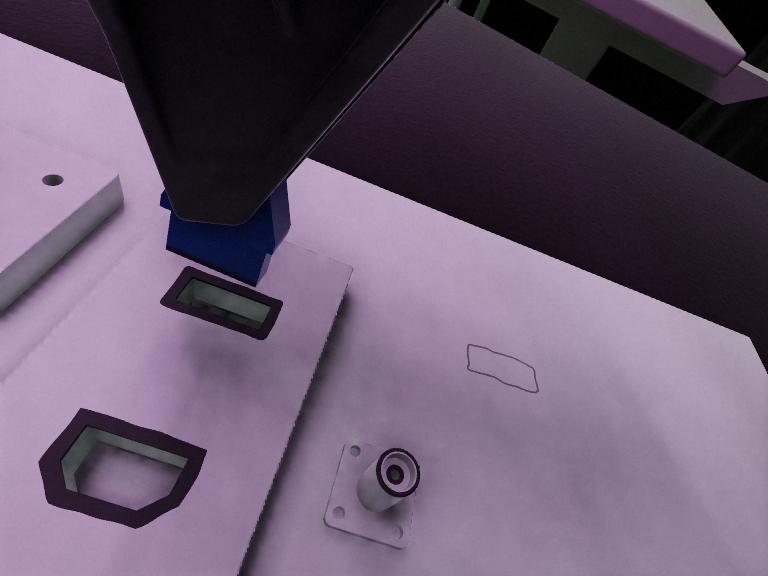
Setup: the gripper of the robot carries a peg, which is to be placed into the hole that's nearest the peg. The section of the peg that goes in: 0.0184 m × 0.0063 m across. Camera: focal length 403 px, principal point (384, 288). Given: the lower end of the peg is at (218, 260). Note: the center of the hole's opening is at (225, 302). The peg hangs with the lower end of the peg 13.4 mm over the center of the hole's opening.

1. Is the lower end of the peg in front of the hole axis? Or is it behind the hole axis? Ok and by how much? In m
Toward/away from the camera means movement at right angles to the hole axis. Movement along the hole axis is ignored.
0.0010 m behind
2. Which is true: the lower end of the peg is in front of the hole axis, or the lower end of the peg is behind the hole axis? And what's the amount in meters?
0.0010 m behind
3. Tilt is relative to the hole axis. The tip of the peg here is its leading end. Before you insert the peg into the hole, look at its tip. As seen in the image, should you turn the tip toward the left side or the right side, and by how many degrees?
The right side, 10 degrees
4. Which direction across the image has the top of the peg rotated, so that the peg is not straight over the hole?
Right
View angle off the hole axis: 35°
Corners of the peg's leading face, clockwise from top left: (165, 249), (182, 234), (266, 271), (255, 287)
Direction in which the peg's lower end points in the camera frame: [-0.41, 0.73, 0.55]
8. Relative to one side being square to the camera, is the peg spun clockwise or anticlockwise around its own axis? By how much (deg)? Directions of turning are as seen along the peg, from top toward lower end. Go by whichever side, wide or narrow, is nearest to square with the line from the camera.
18° clockwise
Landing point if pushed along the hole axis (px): (218, 299)
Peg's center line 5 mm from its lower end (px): (223, 241)
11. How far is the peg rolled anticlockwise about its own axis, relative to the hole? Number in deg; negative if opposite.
0
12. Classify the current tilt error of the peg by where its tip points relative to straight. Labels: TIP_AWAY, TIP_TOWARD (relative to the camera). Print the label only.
TIP_TOWARD
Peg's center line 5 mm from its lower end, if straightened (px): (218, 244)
